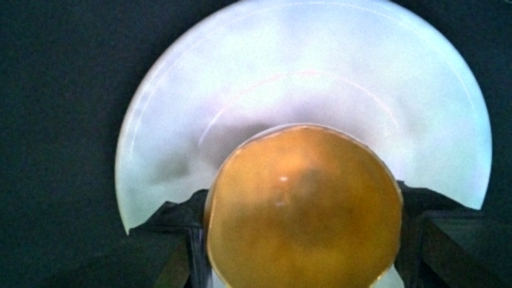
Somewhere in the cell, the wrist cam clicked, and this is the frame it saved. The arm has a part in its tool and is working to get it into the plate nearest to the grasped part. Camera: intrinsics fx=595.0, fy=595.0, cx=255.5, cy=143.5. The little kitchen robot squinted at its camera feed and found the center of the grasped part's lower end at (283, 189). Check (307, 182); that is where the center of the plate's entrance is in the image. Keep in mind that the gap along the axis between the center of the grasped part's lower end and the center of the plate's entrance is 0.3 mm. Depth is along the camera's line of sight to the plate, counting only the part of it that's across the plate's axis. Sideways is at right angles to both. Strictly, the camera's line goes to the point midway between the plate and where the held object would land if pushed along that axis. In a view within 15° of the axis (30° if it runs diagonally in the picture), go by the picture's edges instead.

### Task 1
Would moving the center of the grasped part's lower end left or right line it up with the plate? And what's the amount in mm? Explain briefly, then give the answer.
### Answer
Leading end at (283, 189), plate at (307, 182)
Gap along the axis ≈ 0.3 mm
Pushed straight in, it lands at (283, 188)
Its miss has a component of 24.3 px left
Scale that way ≈ 3.82 px/mm
Offset = 24.3 / 3.82 = 6.4 mm
Answer: Right, 6.4 mm

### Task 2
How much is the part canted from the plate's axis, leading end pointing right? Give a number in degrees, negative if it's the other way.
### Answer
-4

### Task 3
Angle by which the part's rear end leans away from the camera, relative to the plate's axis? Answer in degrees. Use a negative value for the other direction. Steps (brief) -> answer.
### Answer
If it were straight, the part would be seen about 28° from end-on
It's seen about 18° from end-on
Its rear end leans 28 - 18 = 10° toward the camera, so its leading end points away from the camera
Answer: -10

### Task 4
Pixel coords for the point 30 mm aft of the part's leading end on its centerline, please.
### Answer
(306, 227)

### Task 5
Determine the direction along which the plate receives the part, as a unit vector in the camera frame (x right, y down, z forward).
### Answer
[-0.11, -0.38, 0.92]

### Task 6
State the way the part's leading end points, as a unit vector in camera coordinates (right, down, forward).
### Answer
[-0.12, -0.20, 0.97]
